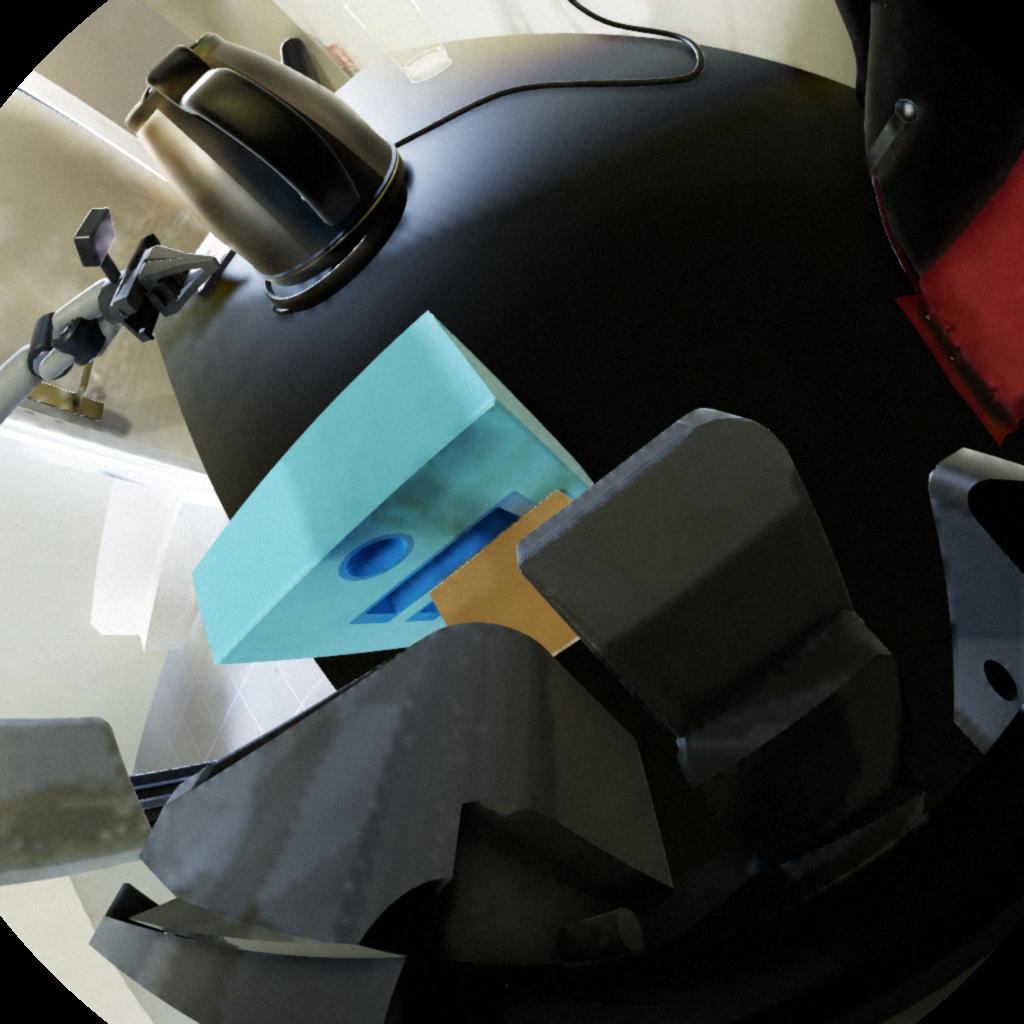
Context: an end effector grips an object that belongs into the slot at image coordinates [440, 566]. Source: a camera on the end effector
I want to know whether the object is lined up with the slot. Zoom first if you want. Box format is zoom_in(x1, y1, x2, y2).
zoom_in(220, 320, 650, 750)
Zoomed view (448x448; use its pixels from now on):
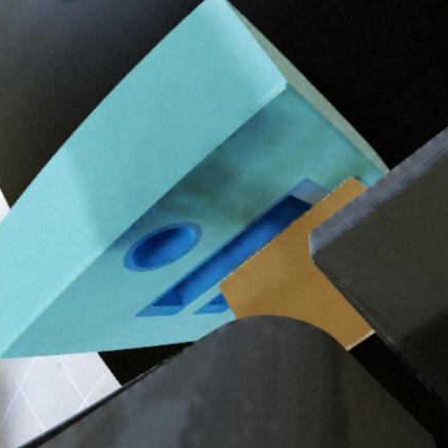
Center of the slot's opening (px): (229, 257)
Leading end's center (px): (290, 235)
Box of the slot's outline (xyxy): [150, 194, 313, 306]
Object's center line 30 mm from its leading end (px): (350, 328)
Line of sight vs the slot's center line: 70 degrees
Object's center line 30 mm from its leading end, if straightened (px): (349, 329)
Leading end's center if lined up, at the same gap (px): (234, 265)
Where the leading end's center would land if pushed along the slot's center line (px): (285, 228)

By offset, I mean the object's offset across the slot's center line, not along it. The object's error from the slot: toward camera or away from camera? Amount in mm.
Away from camera, 2 mm.

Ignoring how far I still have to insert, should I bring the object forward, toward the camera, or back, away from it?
I should bring it forward.

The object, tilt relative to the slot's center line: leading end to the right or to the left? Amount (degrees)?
0 degrees

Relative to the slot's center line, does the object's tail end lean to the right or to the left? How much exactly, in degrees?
0 degrees

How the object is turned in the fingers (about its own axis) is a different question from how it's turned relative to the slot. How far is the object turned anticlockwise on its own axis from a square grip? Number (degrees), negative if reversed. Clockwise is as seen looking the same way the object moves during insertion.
2

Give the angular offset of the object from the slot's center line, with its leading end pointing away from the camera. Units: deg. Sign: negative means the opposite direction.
0

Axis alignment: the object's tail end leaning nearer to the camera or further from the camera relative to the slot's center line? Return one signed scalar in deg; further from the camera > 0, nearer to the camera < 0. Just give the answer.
0
